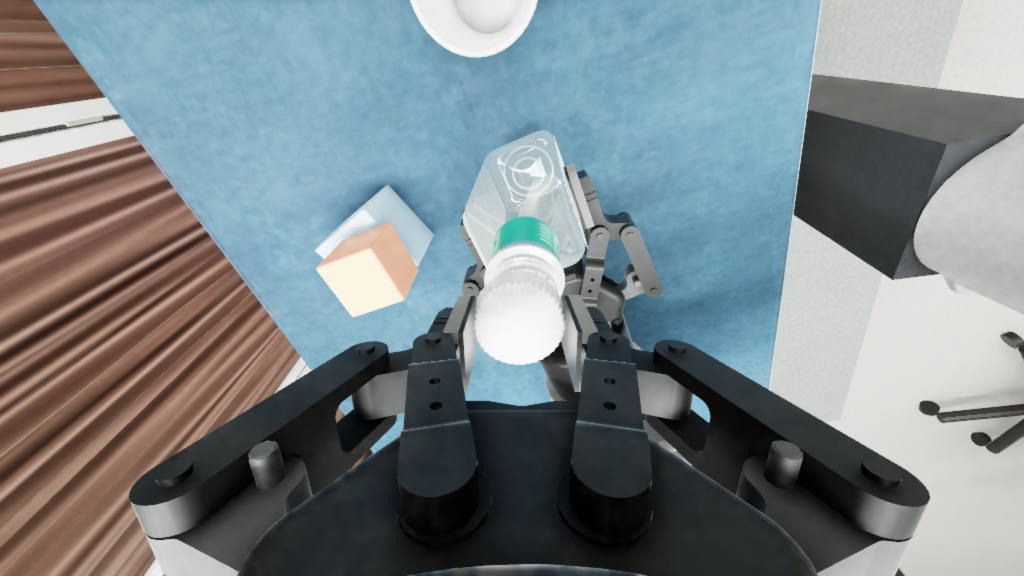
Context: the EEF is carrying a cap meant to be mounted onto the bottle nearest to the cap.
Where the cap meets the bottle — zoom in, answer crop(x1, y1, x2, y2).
crop(420, 240, 580, 400)
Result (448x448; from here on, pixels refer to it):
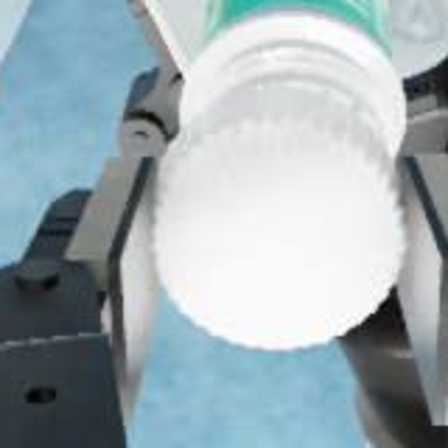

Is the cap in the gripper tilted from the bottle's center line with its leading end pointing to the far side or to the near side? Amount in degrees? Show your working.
Leading end at (277, 199)
10 mm back along its center line: (277, 228)
If it were straight, that would be at (275, 241)
The difference has a component of 12.2 px to the near side
At about 5.56 px/mm, that's 12.2 / 5.56 = 2.2 mm
Its tail end leans asin(2.2 / 10) = 13° that way, so its leading end points to the far side
Answer: Far side, 13°

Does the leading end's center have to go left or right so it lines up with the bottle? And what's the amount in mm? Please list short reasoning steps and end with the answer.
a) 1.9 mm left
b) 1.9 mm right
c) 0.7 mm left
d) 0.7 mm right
Leading end at (277, 199), bottle at (290, 166)
Gap along the axis ≈ 6.6 mm
Pushed straight on, it lands at (278, 174)
Its miss has a component of 12.3 px left
Scale that way ≈ 6.46 px/mm
Offset = 12.3 / 6.46 = 1.9 mm
Answer: b

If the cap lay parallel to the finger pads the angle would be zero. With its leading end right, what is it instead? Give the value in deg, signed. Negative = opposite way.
0

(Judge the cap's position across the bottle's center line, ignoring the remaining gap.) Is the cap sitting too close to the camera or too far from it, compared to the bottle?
Too far

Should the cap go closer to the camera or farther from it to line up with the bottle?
Closer
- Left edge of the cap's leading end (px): (154, 196)
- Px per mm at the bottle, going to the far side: 5.3
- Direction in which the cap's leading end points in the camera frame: [0.02, -0.35, 0.94]
